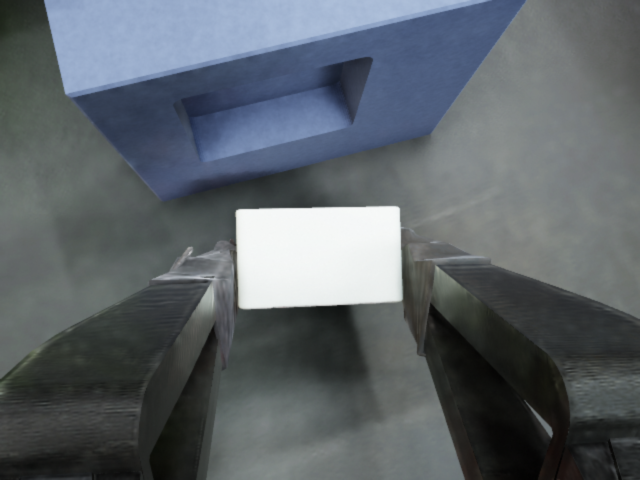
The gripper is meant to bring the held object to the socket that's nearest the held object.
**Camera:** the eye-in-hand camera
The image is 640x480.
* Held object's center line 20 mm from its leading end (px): (313, 294)
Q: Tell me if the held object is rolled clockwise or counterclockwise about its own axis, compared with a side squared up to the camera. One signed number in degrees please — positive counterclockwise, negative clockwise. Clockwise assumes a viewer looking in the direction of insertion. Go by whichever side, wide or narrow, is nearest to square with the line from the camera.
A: -7
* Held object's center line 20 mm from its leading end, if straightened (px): (332, 291)
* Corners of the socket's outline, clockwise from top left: (171, 101), (375, 53), (352, 126), (200, 163)
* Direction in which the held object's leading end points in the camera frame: [-0.03, -1.00, 0.04]
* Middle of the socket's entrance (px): (276, 115)
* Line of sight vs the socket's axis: 70°
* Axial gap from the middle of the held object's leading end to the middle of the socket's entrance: 0.023 m
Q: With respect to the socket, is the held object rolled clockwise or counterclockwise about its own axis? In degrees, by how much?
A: Clockwise, 3°
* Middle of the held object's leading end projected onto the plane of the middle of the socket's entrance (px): (286, 128)
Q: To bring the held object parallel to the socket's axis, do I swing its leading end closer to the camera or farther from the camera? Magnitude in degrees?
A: Farther, 6°
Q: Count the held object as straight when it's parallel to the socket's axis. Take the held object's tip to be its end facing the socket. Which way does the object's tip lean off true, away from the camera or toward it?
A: Toward
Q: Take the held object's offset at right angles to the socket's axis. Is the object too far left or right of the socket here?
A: right
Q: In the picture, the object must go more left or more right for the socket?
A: More left
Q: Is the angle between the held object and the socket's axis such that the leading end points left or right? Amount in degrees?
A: Right, 14°
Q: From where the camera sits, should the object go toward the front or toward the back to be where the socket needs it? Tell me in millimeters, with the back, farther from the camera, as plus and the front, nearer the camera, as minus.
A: -10 mm
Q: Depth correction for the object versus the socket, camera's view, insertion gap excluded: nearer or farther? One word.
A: nearer
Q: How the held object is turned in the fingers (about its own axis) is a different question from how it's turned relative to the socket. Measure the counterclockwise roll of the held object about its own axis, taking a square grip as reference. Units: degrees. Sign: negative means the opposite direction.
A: -4
